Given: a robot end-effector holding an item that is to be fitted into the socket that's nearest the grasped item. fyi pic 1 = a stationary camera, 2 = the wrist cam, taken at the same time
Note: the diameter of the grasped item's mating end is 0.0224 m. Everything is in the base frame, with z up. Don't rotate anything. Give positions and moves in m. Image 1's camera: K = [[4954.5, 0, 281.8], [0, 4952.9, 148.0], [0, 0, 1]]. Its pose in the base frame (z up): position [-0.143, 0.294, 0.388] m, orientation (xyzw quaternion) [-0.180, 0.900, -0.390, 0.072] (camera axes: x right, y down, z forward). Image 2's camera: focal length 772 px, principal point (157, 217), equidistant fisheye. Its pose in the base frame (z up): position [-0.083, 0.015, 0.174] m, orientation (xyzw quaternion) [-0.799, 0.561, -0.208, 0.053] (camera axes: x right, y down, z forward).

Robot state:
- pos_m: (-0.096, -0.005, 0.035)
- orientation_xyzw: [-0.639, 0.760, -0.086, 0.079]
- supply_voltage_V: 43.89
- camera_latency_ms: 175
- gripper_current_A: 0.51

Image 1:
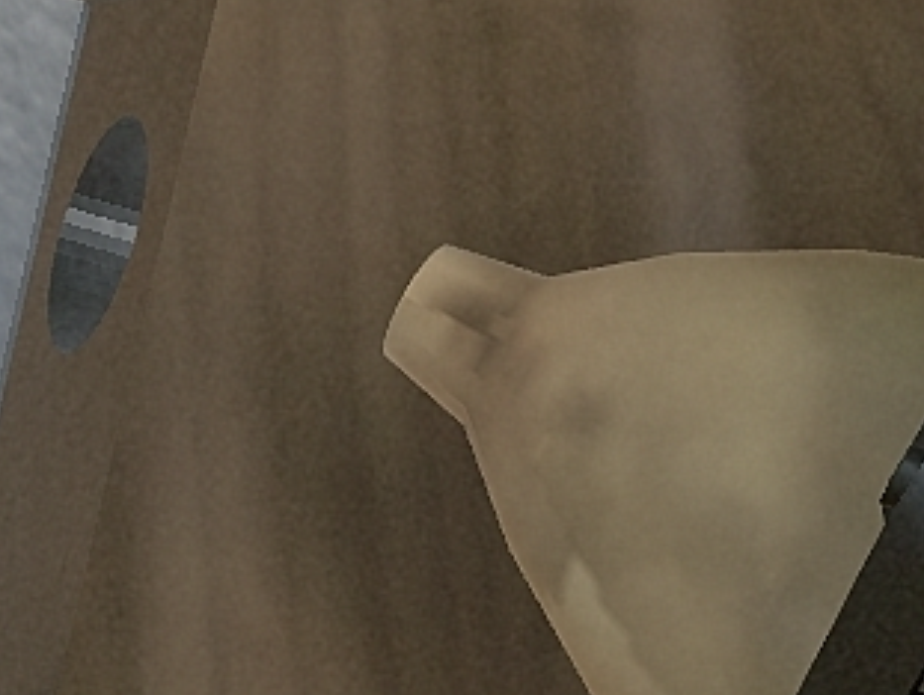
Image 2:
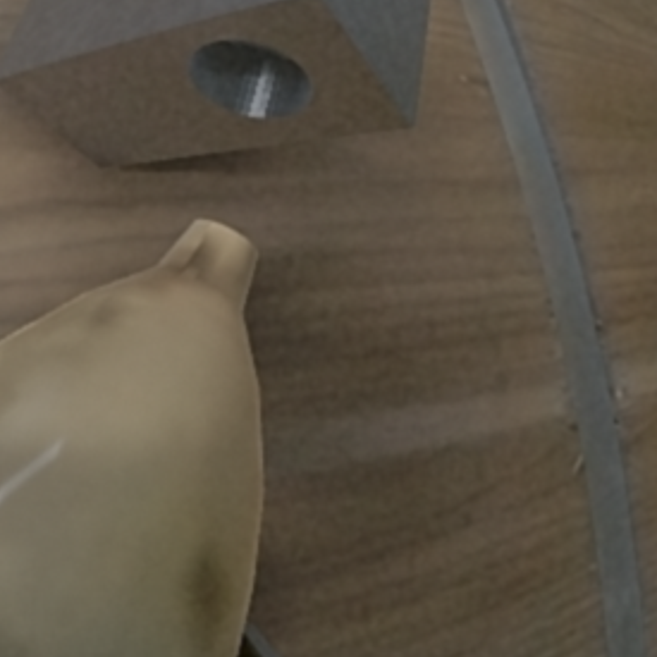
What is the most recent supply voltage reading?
43.89 V
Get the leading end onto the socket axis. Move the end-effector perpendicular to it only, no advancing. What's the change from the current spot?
(0.000, 0.004, 0.000)
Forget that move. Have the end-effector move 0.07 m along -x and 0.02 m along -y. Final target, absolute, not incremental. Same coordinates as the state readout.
(-0.166, -0.025, 0.035)
